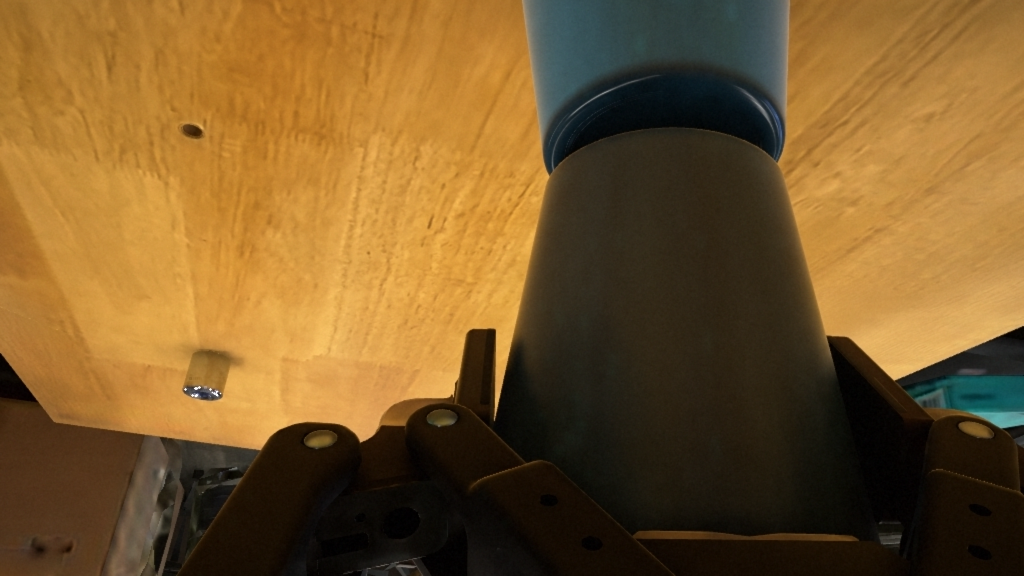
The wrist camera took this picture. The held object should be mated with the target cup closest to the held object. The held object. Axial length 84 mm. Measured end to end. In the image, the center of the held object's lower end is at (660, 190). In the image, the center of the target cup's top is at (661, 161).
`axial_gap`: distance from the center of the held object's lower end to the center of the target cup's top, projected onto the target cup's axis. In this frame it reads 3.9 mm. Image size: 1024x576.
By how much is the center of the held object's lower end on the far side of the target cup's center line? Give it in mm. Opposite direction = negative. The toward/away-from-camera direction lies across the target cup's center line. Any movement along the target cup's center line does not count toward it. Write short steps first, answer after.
Leading end at (660, 190), target cup at (661, 161)
Gap along the axis ≈ 3.9 mm
Pushed straight on, it lands at (660, 177)
Its miss has a component of 15.8 px to the far side
Scale that way ≈ 2.6 px/mm
Offset = 15.8 / 2.6 = 6.1 mm
Answer: 6.1

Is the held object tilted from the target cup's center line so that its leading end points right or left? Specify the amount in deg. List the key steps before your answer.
Leading end at (660, 190)
50 mm back along its center line: (663, 397)
If it were straight, that would be at (671, 389)
The difference has a component of 8.4 px left
At about 4.91 px/mm, that's 8.4 / 4.91 = 1.7 mm
Its back end leans asin(1.7 / 50) = 2° that way, so its leading end points right
Answer: Right, 2°

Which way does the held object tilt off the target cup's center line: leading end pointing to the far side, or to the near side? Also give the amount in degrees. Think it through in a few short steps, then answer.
Leading end at (660, 190)
50 mm back along its center line: (663, 397)
If it were straight, that would be at (671, 389)
The difference has a component of 9.2 px to the far side
At about 1.68 px/mm, that's 9.2 / 1.68 = 5.5 mm
Its back end leans asin(5.5 / 50) = 6° that way, so its leading end points to the near side
Answer: Near side, 6°

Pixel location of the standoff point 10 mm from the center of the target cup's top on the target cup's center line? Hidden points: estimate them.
(663, 196)

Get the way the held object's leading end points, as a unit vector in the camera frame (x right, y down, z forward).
[0.06, -0.93, 0.37]

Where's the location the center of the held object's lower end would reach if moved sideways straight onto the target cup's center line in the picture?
(661, 174)
